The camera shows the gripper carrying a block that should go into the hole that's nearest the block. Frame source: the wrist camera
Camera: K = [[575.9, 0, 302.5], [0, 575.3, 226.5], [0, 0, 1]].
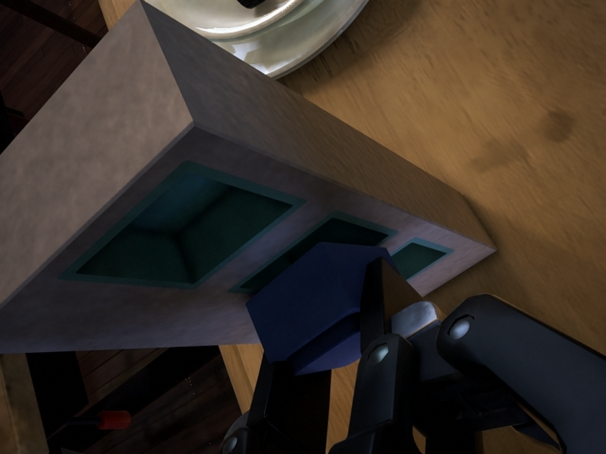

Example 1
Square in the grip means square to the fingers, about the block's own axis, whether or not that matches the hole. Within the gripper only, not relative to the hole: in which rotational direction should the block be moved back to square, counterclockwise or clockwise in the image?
Clockwise
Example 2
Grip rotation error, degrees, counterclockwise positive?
+9°
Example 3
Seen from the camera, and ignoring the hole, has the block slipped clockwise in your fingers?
No
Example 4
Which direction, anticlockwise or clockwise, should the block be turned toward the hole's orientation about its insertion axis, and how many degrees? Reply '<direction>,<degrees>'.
clockwise,8
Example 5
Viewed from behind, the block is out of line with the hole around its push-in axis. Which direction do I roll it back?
Clockwise
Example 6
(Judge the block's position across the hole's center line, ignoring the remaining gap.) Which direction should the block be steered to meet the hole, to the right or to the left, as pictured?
It should be steered to the right.
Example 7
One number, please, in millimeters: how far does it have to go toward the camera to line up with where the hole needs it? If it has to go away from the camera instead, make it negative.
+6.3 mm
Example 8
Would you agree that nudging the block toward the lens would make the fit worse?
No
